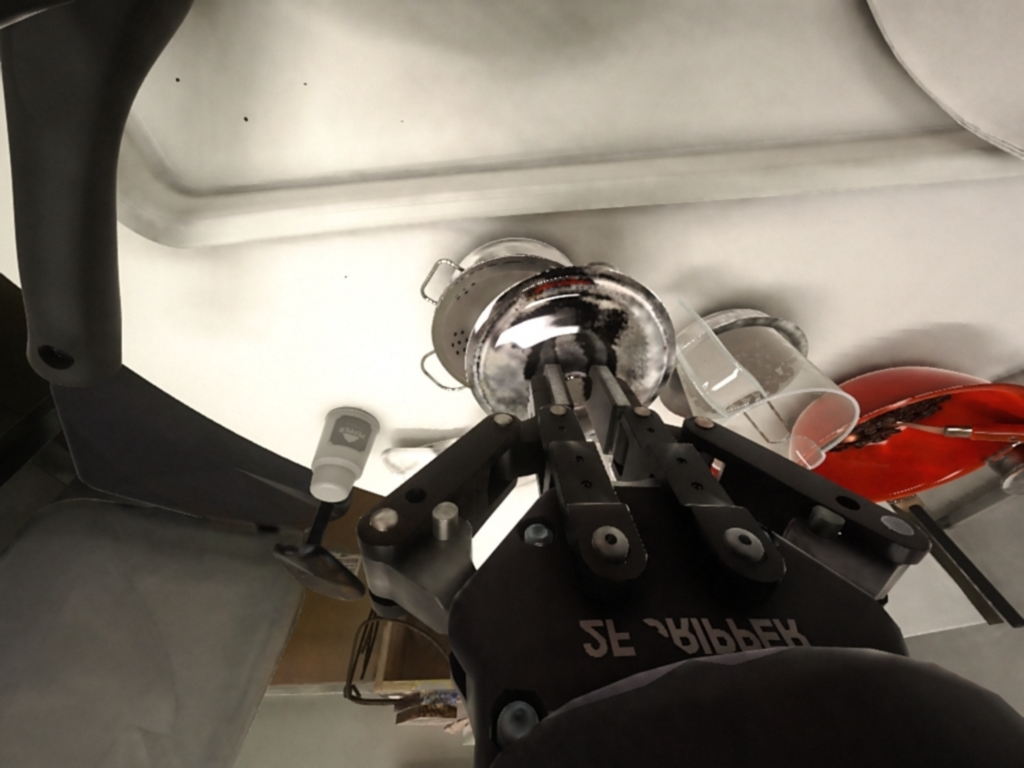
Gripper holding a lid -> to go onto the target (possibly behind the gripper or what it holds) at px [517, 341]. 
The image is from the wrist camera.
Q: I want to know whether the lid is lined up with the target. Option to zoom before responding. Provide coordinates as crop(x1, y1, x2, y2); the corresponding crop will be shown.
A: crop(330, 80, 830, 580)
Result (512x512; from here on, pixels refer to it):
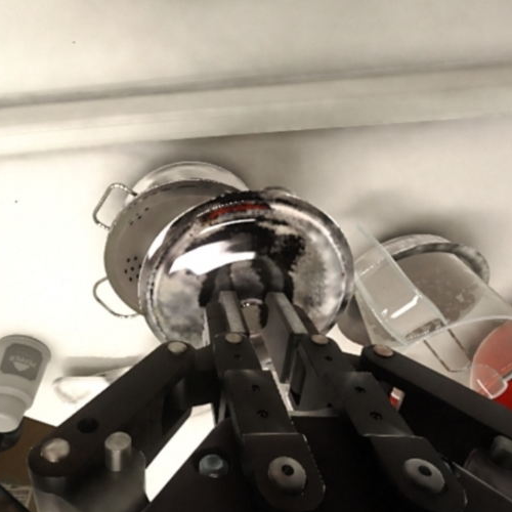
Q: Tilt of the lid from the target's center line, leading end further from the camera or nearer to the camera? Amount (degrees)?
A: 8° further
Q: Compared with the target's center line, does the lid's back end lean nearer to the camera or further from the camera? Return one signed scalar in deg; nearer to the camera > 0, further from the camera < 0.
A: +8
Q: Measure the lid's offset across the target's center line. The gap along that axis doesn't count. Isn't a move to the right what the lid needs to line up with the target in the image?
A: No
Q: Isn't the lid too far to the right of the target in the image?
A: Yes
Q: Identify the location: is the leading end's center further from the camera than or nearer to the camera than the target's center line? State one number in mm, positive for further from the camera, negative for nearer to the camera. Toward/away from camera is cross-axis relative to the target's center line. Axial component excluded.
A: -15.9
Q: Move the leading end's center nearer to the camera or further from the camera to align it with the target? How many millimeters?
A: 15.9 mm further
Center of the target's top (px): [191, 267]
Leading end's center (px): [244, 294]
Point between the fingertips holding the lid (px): [247, 312]
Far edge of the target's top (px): [202, 326]
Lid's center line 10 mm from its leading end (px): [248, 307]
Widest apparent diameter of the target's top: 176 px
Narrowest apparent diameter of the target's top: 141 px
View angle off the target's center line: 38°
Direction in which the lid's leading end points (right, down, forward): [-0.02, -0.60, 0.80]
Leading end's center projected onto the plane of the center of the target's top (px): [233, 238]
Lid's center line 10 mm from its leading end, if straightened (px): [247, 309]
